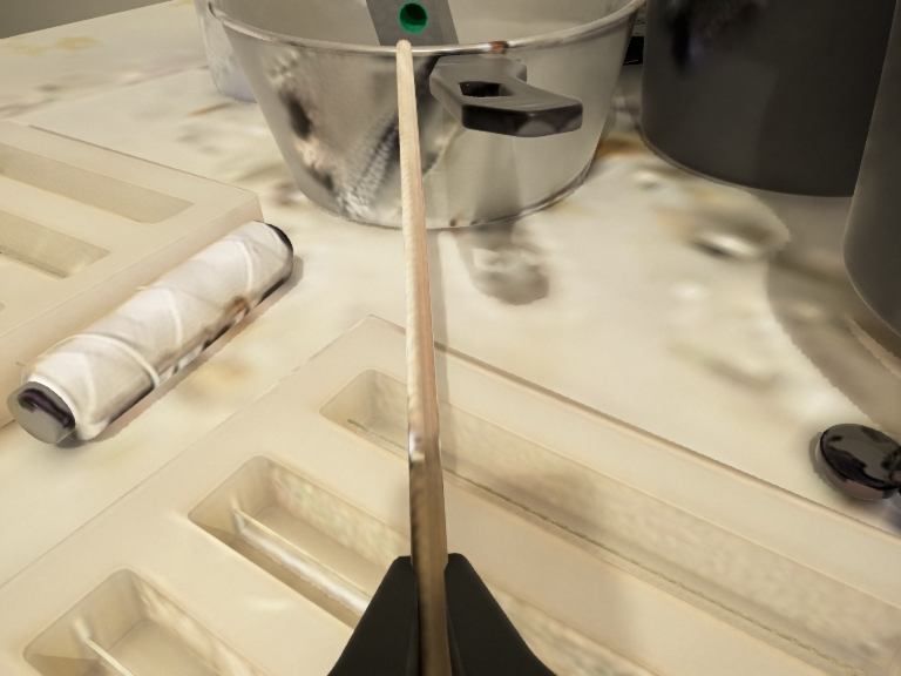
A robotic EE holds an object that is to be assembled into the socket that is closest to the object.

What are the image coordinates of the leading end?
(403, 46)
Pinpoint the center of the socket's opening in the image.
(413, 17)
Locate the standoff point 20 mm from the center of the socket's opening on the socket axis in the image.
(407, 31)
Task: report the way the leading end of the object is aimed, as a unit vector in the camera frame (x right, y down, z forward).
[-0.06, -0.65, 0.75]
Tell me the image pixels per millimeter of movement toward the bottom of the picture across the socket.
2.6
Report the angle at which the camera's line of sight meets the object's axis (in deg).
19.8°
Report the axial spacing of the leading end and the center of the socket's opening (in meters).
0.058 m
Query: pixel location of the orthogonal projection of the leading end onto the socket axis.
(394, 61)
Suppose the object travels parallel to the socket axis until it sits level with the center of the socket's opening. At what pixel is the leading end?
(421, 4)
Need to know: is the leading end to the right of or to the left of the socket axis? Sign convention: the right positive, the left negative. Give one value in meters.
+0.004
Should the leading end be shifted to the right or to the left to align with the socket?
left
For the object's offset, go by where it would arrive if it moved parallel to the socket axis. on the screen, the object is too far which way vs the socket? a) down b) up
b
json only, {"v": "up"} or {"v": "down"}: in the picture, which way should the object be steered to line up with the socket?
{"v": "down"}
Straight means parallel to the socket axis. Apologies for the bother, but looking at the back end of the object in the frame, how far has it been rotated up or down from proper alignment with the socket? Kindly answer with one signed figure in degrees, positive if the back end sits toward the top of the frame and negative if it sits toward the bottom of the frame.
-4.2°
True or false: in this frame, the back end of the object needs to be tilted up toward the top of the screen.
True
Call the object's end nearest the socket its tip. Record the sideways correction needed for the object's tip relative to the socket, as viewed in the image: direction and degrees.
Right, 7.8°
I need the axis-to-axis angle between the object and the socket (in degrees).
8.9°
